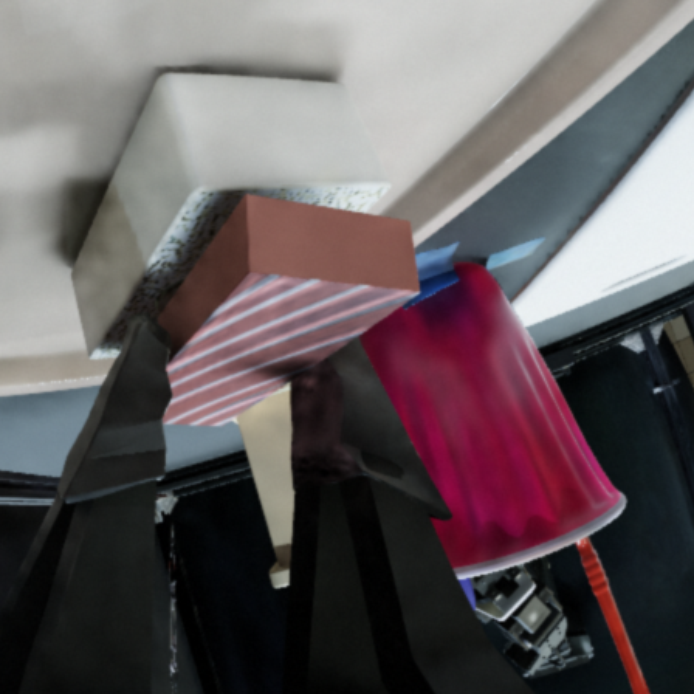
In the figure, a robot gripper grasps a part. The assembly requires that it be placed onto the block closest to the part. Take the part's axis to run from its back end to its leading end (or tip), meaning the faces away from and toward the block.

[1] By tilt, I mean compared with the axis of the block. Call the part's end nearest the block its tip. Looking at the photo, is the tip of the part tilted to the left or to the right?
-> To the right.
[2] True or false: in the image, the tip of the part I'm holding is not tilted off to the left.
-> True
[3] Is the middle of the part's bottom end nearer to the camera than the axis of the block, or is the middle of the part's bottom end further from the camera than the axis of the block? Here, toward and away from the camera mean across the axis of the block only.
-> Nearer
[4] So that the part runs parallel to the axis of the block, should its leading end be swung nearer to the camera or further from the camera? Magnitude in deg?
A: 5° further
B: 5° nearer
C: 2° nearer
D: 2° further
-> B
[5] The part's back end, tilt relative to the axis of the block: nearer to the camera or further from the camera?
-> Nearer
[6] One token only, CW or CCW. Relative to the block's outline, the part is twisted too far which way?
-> CCW
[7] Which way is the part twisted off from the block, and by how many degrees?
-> Counterclockwise, 4°
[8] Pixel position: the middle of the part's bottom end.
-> x=228, y=317
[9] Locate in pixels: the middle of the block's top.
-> x=217, y=291
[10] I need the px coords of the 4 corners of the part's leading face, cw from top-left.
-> x=244, y=192, x=411, y=220, x=221, y=382, x=117, y=375
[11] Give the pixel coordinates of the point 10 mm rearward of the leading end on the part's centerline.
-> x=231, y=372
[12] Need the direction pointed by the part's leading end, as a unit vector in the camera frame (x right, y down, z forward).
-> [-0.03, -0.91, 0.42]
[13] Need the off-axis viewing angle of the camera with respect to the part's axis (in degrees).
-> 68°
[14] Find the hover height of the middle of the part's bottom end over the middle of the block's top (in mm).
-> 7.9 mm
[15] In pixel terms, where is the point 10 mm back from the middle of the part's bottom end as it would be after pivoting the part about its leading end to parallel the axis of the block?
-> x=244, y=370
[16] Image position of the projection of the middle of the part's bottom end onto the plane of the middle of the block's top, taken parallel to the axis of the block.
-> x=216, y=277
